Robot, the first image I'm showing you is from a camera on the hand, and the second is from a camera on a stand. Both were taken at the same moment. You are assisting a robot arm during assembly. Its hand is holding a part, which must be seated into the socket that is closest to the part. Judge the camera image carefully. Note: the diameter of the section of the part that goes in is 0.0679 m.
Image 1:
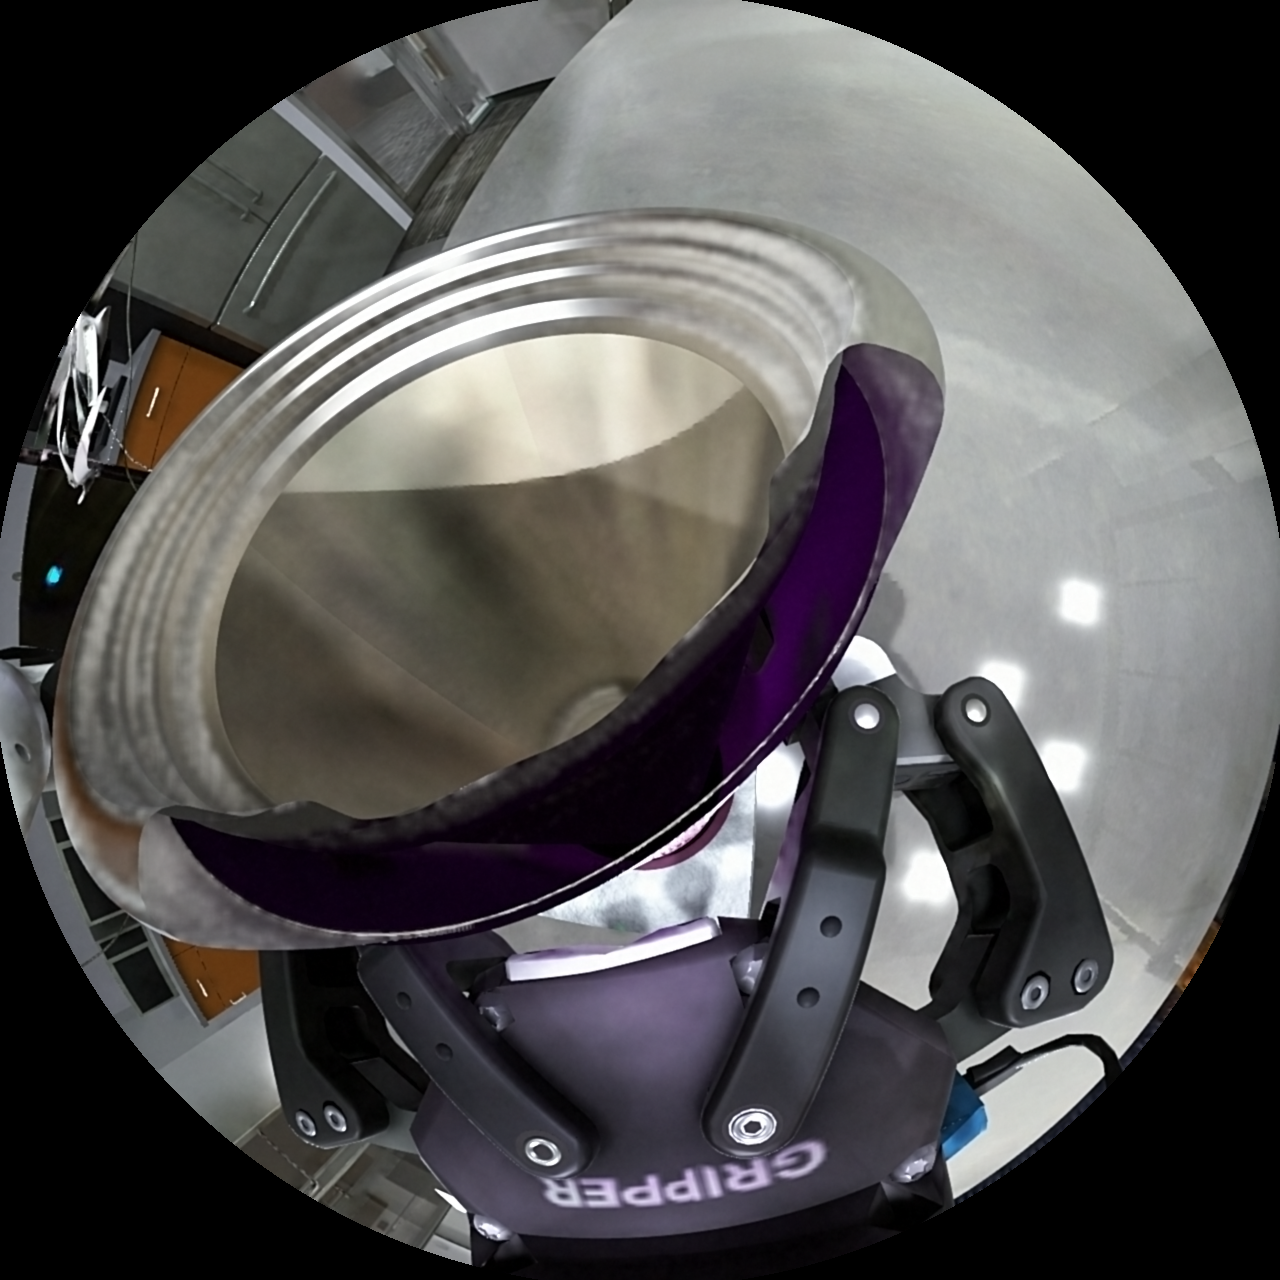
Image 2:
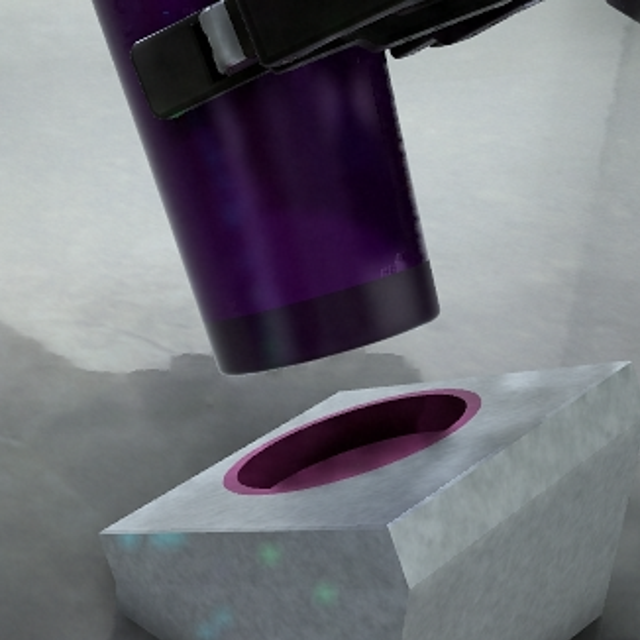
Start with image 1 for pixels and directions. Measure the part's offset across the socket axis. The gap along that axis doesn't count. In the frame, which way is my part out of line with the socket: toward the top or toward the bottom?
bottom

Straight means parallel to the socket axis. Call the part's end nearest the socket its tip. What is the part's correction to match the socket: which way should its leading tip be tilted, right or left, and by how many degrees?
Right, 7 degrees

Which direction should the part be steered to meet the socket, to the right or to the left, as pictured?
It should be steered to the left.
